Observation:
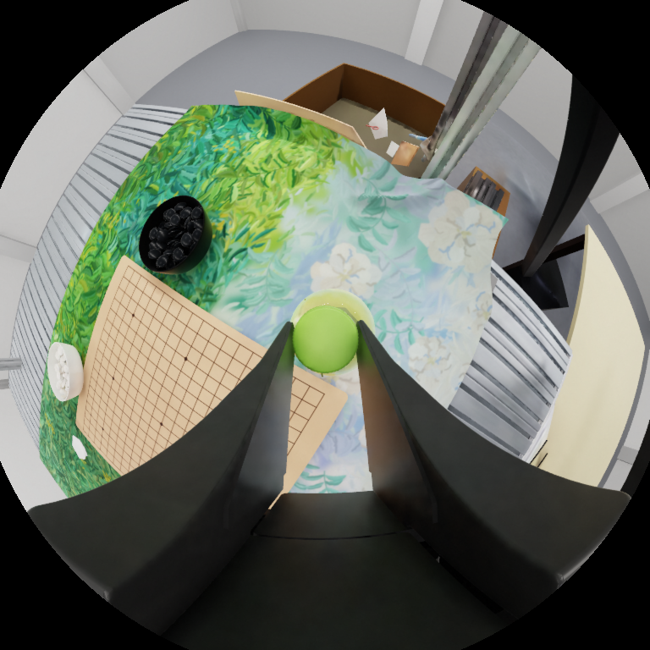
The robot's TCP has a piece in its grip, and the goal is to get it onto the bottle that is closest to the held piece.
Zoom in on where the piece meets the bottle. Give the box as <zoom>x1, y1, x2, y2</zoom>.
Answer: <zoom>270, 280, 390, 400</zoom>
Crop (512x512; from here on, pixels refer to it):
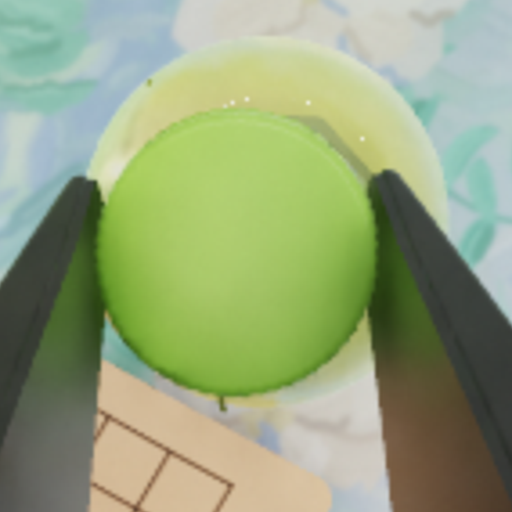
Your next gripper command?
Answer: Tilt the piece's tail end 4° toward the top of the picture, pivoting on its leading end. Move the piece 0.50 cm to the right and 0.37 cm toward the top of the picture. Then push it straight on.
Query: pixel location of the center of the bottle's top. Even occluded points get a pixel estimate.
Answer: (276, 214)
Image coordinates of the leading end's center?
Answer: (236, 245)
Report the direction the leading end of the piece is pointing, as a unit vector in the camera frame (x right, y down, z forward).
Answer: [-0.01, -0.02, 1.00]
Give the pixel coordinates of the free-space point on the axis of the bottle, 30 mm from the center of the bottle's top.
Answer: (288, 206)
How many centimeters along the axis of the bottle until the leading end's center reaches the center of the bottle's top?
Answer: Unclear when looking along the axis: about 0.00 to 0.60 cm. A look from the side would settle it.
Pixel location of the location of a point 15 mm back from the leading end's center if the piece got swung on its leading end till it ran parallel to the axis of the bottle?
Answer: (236, 245)
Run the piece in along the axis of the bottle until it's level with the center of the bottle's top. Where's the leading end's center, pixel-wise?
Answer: (236, 245)
